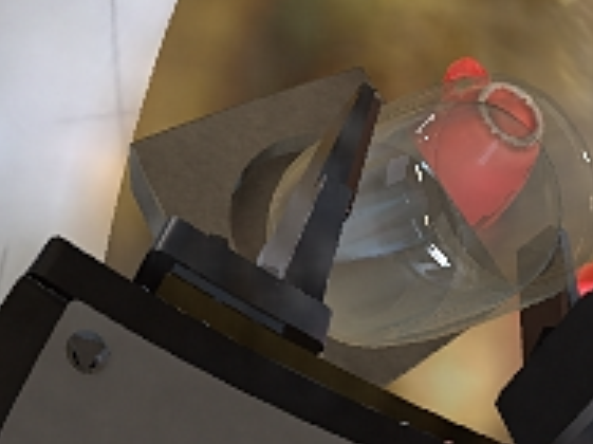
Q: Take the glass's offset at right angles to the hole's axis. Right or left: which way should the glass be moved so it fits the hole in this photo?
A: left
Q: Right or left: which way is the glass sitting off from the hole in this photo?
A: right
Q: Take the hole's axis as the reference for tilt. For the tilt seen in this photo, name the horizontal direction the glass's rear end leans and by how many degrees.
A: Right, 7°
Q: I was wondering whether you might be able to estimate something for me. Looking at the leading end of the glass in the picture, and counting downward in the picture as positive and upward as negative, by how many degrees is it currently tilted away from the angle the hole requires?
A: -13°
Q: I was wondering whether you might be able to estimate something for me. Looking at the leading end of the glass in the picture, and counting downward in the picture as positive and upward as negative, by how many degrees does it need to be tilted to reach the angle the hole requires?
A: +13°
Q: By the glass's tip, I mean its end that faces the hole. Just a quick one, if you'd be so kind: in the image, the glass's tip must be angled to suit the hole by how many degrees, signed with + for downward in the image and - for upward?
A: +13°
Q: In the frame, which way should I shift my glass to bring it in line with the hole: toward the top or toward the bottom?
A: top
